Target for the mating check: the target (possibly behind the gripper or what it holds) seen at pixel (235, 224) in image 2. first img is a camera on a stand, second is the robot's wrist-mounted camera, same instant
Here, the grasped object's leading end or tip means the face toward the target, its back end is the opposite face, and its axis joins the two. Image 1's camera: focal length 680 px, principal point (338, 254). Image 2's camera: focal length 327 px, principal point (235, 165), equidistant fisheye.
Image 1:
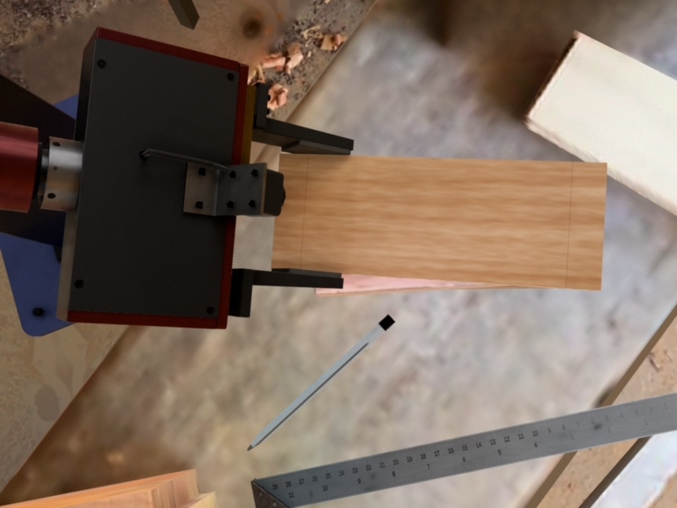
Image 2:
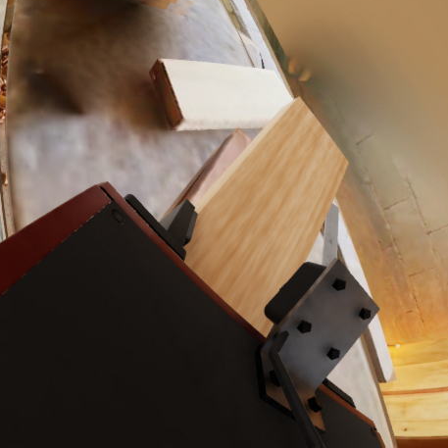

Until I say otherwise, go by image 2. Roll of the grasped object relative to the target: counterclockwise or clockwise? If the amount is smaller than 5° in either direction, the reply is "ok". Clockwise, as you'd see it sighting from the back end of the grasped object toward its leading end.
Clockwise

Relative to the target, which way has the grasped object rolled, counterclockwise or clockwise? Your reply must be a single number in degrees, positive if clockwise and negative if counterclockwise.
8

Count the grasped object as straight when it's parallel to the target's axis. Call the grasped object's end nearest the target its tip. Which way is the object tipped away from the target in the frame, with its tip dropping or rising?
rising

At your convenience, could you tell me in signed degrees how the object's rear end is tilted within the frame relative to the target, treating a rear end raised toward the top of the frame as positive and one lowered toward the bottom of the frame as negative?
-4°

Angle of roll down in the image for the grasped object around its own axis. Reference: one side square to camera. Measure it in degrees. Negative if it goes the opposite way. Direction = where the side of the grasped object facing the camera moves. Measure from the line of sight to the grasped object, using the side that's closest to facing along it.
26

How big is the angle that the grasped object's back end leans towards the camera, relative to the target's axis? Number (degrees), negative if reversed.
1

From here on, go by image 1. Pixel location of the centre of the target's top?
(435, 230)

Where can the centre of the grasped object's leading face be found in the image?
(433, 222)

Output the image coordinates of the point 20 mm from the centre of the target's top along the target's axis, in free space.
(435, 225)

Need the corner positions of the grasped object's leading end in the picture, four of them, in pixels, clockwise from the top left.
(289, 160), (600, 169), (594, 290), (280, 270)

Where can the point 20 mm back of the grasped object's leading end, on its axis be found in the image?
(431, 218)

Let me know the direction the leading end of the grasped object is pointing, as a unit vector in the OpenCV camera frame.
[0.20, 0.07, 0.98]

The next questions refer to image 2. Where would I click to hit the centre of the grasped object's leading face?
(259, 212)

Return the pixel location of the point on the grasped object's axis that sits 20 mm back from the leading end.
(279, 204)

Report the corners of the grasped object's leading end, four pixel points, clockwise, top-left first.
(281, 108), (330, 171), (221, 368), (124, 283)

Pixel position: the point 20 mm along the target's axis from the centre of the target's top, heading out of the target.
(252, 216)

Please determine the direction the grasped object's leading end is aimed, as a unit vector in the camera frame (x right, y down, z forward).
[-0.60, 0.36, 0.72]

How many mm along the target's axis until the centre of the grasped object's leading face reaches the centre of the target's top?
29.1 mm

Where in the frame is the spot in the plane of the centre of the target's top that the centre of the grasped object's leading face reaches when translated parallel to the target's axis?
(234, 225)

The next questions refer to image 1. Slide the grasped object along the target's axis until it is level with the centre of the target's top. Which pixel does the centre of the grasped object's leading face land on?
(434, 229)

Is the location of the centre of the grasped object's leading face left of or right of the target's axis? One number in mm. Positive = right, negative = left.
-0.9
